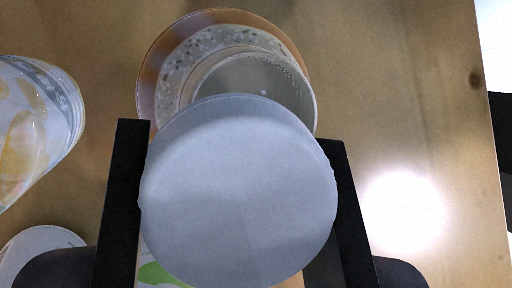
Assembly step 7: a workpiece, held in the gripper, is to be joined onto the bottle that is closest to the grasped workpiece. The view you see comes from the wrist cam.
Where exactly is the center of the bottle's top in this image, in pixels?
[253, 118]

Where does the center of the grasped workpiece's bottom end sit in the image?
[233, 178]

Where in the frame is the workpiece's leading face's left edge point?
[142, 181]

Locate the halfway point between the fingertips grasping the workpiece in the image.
[228, 153]

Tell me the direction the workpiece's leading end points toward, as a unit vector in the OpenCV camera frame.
[-0.15, -0.35, 0.93]

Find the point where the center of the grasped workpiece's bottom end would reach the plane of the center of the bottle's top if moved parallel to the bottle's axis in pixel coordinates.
[227, 168]

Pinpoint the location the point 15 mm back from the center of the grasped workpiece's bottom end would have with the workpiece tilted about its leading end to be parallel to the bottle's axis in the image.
[243, 198]

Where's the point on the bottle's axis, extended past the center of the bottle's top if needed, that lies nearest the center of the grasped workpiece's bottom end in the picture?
[260, 123]

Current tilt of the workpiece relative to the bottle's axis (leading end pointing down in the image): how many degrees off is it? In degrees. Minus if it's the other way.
-9.8

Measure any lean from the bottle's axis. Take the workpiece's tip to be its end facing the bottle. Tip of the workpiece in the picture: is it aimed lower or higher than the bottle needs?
higher

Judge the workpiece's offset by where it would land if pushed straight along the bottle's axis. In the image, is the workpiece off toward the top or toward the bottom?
Bottom

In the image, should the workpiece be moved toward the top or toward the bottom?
Top
